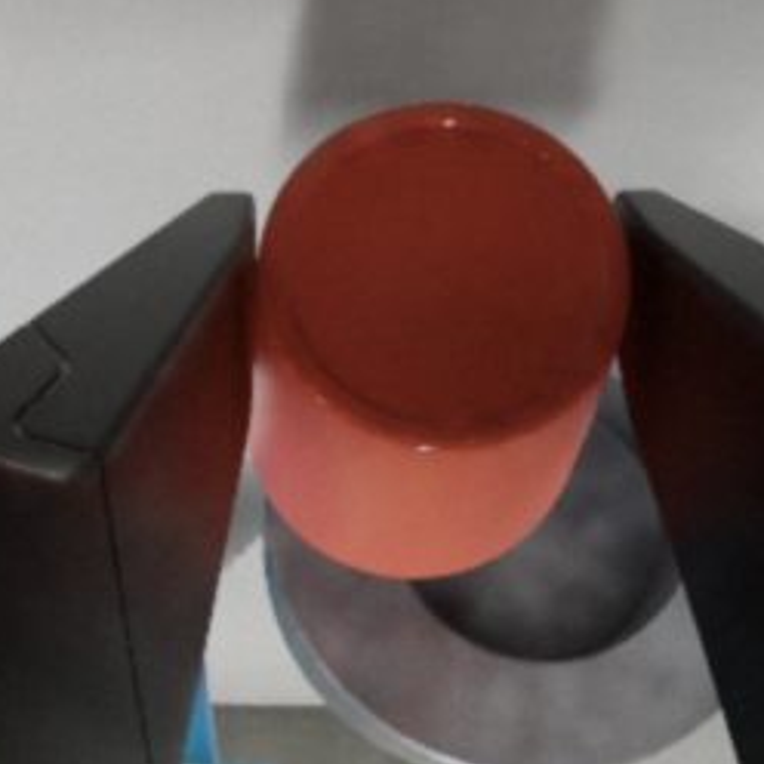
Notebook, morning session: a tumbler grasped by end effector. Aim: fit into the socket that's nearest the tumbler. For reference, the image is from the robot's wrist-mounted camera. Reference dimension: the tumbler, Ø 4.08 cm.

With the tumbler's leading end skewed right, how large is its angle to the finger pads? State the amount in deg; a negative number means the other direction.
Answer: 1
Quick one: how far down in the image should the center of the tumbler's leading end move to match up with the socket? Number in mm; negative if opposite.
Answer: 5.9
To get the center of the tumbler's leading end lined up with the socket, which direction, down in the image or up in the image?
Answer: Down
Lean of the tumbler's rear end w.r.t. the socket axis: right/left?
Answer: Left
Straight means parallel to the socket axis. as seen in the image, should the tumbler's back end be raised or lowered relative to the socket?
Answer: it should be raised.
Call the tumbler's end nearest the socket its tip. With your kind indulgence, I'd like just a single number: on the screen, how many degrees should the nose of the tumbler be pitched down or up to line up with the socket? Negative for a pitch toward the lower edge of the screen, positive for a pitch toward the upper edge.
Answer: -5°
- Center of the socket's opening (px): (546, 504)
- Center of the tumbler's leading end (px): (413, 413)
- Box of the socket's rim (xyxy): [386, 355, 696, 662]
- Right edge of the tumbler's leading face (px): (578, 411)
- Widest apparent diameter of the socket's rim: 315 px
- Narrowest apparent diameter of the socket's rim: 300 px
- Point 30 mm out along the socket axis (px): (605, 444)
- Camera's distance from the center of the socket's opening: 17.3 cm
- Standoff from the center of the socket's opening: 23.5 mm
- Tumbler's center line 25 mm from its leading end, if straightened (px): (445, 339)
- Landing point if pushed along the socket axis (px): (390, 463)
